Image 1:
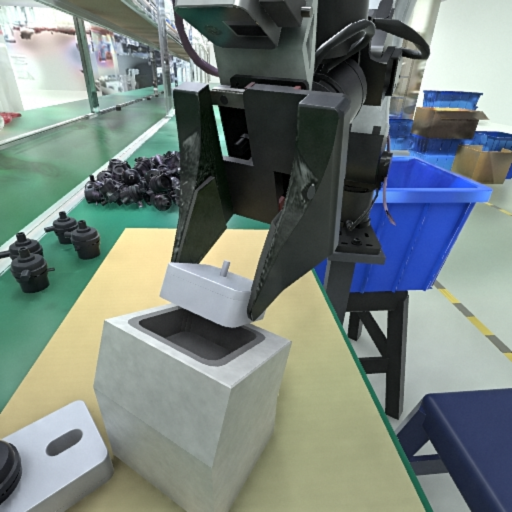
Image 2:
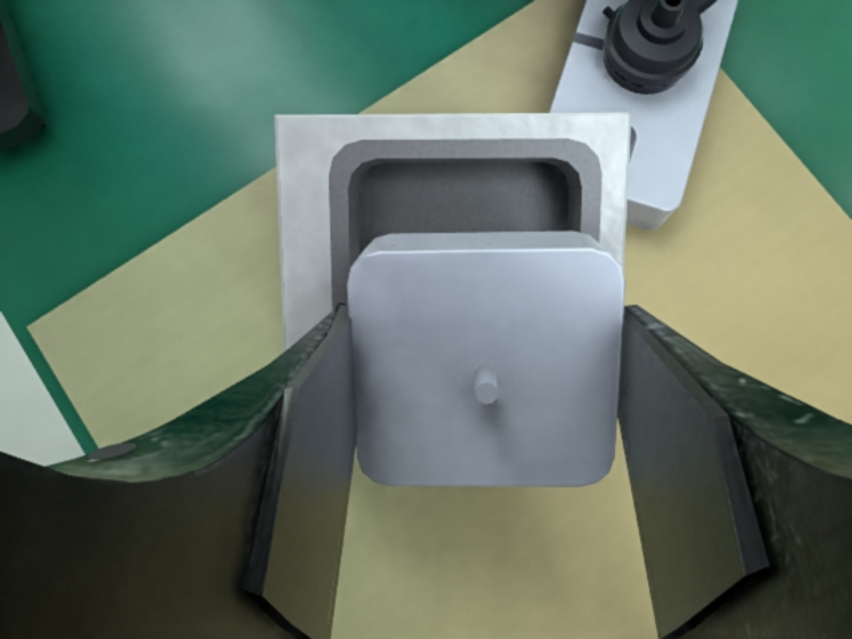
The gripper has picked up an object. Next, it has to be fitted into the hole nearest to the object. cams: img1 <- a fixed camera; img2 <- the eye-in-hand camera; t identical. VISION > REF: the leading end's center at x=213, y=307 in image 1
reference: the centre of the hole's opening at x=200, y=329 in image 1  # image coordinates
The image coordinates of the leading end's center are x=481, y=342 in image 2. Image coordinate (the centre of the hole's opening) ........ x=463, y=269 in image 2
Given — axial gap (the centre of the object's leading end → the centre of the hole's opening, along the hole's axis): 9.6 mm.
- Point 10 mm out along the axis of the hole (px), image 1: x=203, y=313
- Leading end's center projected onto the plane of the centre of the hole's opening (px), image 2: x=479, y=334
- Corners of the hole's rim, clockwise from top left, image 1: x=132, y=322, x=191, y=305, x=260, y=335, x=213, y=363
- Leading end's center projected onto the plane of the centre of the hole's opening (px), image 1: x=210, y=320
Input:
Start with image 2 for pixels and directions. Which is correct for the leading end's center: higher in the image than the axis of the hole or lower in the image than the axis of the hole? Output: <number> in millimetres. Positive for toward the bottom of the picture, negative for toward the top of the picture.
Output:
16.3
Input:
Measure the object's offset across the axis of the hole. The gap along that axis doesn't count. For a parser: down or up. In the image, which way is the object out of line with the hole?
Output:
down
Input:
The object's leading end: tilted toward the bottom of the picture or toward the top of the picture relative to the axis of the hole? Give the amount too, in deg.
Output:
6 degrees up
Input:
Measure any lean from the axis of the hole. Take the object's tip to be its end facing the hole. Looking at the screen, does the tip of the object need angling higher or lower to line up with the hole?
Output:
Lower
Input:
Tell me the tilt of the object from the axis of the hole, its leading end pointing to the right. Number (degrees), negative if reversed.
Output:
1
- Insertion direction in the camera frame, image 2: [0.04, -0.18, 0.98]
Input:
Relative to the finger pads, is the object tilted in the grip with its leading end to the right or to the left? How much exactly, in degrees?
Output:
0 degrees
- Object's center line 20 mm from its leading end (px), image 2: x=484, y=372
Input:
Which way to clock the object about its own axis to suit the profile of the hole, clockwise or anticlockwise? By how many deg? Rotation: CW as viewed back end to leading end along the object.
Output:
1 degree clockwise
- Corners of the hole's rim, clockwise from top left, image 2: x=347, y=158, x=583, y=157, x=575, y=375, x=352, y=373
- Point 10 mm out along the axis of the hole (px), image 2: x=464, y=273
